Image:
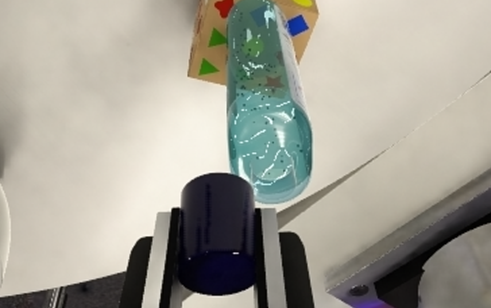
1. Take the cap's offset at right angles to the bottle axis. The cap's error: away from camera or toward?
Toward the camera.
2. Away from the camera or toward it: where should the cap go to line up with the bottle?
Away from it
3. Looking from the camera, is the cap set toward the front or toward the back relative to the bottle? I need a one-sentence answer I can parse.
It is set toward the front.
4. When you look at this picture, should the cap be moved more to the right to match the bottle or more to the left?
right
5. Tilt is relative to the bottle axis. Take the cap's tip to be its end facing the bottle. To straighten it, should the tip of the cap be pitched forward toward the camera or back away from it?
The tip should be pitched back away from the camera.
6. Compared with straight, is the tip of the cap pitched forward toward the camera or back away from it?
The tip is pitched forward toward the camera.
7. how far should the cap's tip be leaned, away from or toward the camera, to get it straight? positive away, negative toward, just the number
+5°
